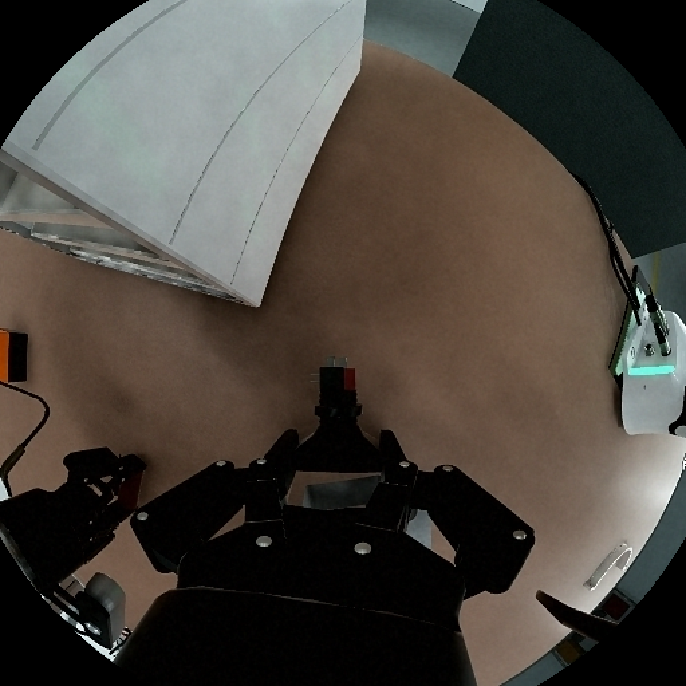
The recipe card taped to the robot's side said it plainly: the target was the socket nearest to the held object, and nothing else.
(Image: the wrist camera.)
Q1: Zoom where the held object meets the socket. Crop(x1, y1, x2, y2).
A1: crop(260, 320, 480, 540)
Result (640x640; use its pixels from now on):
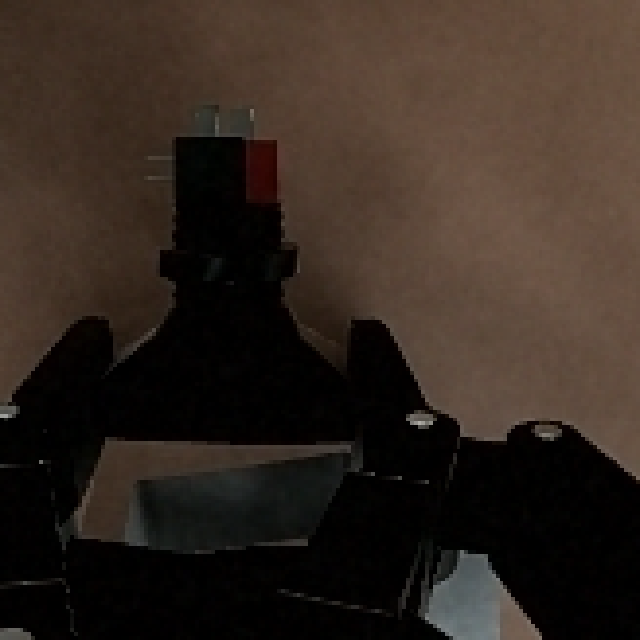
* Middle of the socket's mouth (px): x=245, y=503
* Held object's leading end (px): x=229, y=415
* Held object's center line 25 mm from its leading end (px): x=228, y=300
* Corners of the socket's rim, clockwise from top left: x=134, y=480, x=348, y=449, x=378, y=523, x=120, y=559
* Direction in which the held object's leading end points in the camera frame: [0.01, 0.99, -0.11]
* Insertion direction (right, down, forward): [0.15, 0.99, -0.03]
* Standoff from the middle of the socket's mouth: 21.9 mm
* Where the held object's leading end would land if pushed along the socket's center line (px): x=245, y=503
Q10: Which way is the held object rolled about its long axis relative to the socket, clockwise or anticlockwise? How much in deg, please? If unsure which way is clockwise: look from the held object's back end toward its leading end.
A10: 5° clockwise
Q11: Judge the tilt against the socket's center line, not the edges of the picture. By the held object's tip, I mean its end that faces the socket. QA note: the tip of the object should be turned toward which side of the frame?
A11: Right
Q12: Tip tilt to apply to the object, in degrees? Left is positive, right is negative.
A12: -8°
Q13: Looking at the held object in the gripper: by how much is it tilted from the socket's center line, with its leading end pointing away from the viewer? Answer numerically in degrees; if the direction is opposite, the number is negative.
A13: -4
